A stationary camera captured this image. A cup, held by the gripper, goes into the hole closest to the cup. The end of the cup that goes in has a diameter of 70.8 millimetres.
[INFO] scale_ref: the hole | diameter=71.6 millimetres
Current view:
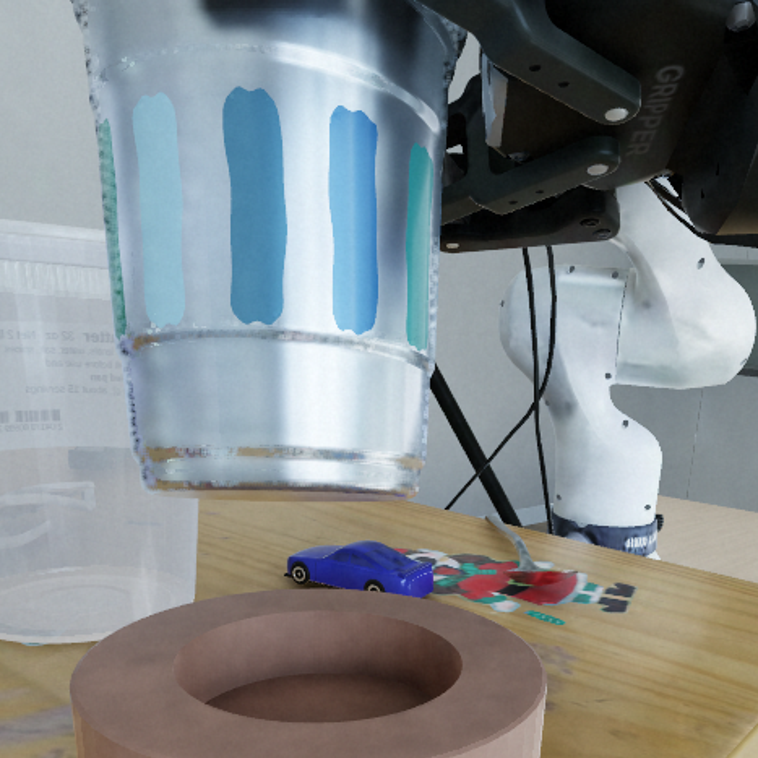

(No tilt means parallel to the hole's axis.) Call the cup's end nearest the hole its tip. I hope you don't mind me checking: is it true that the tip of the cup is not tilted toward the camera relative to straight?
No
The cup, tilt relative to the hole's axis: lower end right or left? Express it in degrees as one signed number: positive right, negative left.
1
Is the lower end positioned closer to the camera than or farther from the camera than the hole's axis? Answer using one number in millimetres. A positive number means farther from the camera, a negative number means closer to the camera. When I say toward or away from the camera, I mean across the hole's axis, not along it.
10.7
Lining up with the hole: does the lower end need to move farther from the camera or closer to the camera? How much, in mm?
Closer, 10.7 mm
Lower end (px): x=285, y=497
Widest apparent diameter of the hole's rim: 289 px
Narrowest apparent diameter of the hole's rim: 112 px
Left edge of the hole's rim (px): x=173, y=661
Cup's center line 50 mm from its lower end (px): x=281, y=289
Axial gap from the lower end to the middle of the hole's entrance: 39.3 mm
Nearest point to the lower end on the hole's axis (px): x=322, y=507
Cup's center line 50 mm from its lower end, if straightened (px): x=282, y=281
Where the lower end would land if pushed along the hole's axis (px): x=288, y=643
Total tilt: 15°
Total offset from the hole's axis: 13.9 mm
